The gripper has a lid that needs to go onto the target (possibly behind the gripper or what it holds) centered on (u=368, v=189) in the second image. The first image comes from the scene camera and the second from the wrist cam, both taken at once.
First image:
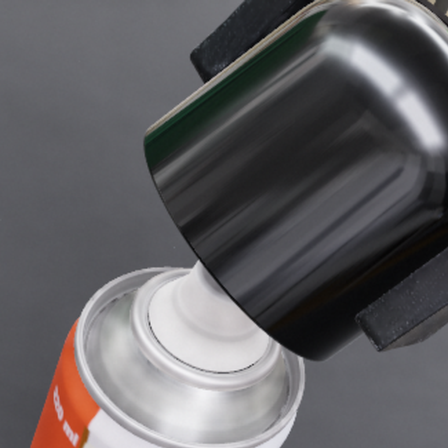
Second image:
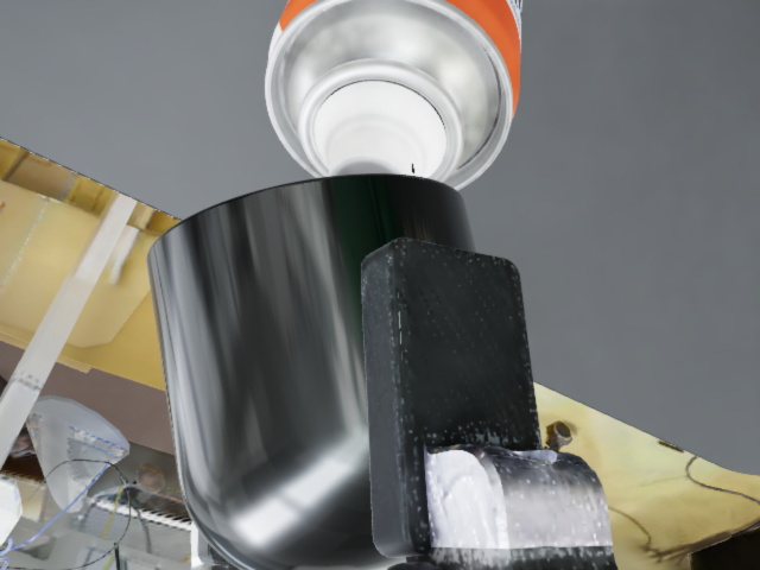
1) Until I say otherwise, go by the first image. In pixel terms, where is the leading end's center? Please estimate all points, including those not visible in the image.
(244, 243)
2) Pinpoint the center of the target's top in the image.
(232, 275)
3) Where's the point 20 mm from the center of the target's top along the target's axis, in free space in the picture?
(266, 203)
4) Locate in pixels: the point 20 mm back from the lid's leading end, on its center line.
(330, 179)
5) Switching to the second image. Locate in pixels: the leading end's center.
(310, 241)
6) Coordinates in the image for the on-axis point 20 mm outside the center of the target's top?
(349, 269)
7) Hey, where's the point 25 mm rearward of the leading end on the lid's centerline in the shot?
(339, 388)
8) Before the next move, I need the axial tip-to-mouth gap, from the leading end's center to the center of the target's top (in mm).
15.1 mm
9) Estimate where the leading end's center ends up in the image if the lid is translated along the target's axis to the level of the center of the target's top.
(327, 183)
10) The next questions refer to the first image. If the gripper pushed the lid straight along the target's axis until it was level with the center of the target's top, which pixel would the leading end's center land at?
(219, 297)
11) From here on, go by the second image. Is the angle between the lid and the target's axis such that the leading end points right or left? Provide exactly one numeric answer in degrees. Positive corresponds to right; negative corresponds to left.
-25
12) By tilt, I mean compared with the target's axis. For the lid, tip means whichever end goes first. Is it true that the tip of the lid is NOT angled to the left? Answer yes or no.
no
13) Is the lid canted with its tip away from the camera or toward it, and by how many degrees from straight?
Tip toward the camera, 24°
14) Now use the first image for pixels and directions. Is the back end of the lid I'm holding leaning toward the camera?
No.
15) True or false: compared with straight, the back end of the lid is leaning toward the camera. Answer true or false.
false
